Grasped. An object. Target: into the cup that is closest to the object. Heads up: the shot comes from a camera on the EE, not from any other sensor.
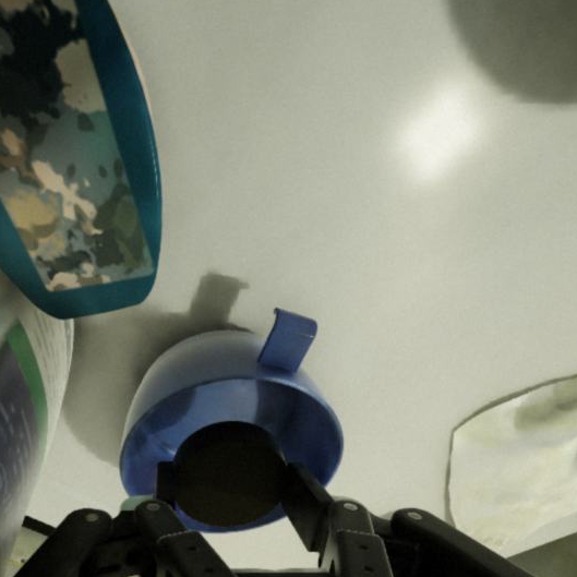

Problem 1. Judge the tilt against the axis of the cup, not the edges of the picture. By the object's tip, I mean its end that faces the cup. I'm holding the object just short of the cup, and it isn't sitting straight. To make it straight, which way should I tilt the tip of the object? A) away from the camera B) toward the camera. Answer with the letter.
B
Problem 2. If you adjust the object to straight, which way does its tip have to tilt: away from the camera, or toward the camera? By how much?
Toward the camera, 6 degrees
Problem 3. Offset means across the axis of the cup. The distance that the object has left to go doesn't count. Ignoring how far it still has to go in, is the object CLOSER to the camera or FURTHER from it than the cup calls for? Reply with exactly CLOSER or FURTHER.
CLOSER
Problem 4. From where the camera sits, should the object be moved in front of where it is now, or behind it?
behind
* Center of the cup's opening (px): (230, 471)
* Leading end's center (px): (227, 467)
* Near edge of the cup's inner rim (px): (214, 381)
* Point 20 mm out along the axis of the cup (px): (236, 503)
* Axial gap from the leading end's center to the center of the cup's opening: 7 mm
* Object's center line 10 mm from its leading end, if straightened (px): (230, 483)
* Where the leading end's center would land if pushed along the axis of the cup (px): (225, 455)
